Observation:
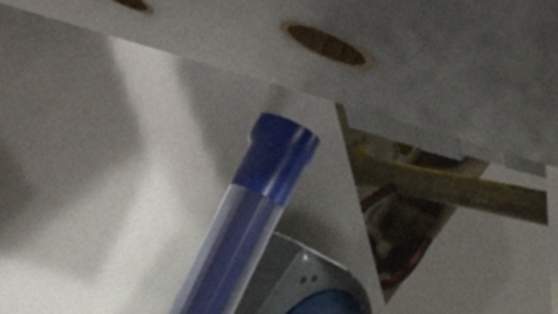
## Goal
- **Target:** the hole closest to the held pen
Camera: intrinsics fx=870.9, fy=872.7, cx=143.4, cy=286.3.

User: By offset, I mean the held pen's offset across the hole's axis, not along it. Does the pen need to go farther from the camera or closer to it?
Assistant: Closer to the camera, by 4.7 mm.
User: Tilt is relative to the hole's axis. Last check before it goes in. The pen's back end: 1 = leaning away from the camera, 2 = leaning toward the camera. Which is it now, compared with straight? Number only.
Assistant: 2
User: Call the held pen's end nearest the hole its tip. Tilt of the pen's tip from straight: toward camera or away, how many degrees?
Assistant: Away, 4°
